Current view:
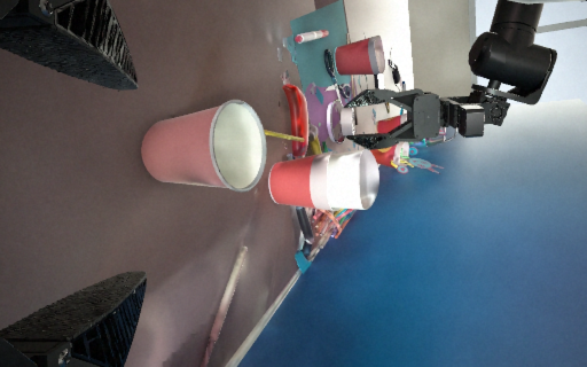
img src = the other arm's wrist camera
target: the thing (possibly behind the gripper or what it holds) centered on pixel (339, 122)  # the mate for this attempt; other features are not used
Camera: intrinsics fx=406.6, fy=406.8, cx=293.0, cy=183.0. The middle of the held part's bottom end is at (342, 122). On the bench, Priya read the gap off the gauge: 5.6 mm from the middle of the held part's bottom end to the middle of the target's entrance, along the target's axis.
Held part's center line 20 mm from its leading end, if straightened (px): (352, 121)
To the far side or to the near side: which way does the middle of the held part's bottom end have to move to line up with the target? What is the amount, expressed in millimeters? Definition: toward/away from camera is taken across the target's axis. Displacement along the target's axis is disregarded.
Can't tell exactly from this view: somewhere between 26.0 mm to the near side and 2.0 mm to the far side. A closer look or another angle would help.
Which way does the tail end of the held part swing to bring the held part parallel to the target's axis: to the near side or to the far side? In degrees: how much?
Near side, 11°
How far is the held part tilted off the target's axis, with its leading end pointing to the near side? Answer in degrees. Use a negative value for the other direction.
11
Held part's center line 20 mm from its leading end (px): (353, 121)
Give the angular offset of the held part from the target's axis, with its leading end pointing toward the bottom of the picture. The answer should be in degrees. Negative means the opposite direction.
-2
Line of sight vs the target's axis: 71°
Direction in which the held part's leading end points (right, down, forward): [-0.97, 0.02, 0.25]
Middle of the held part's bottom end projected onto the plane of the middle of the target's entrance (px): (339, 122)
